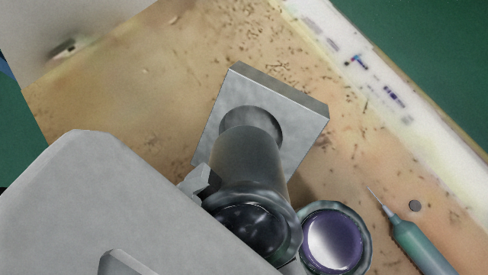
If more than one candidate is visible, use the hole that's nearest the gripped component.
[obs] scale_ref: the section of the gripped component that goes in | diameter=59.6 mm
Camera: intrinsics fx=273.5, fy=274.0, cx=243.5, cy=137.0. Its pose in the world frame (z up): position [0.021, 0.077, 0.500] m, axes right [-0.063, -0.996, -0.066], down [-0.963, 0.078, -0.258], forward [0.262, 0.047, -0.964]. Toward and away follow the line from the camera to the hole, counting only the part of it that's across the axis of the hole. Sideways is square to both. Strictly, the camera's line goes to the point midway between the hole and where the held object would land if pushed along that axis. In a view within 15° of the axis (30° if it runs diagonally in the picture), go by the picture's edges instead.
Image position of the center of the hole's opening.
(249, 136)
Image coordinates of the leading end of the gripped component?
(245, 154)
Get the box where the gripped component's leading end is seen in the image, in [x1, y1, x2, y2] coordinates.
[212, 124, 277, 181]
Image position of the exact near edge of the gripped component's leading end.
(257, 126)
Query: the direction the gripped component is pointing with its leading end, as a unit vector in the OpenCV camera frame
[0.01, -0.45, 0.90]
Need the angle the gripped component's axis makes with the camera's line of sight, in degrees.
30°
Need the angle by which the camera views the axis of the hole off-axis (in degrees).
28°
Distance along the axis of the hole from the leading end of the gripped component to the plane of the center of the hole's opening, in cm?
1.70 cm
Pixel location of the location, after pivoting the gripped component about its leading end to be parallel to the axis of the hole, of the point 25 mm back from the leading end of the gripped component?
(238, 169)
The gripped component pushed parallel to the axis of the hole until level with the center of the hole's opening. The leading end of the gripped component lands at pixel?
(249, 145)
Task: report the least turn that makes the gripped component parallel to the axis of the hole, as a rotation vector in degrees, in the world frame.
[-9, 2, -8]
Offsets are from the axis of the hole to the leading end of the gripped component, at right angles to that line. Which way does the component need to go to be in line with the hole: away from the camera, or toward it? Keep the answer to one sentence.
It needs to go toward the camera.
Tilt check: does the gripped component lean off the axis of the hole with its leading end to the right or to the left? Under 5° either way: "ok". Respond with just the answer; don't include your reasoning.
left
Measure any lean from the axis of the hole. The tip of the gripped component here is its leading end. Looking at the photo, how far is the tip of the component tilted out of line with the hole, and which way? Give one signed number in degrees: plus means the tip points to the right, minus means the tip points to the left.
-12°
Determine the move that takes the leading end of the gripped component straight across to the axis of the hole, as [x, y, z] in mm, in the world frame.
[7.1, -1.5, 6.4]
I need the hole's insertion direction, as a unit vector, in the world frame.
[0.63, -0.21, -0.75]
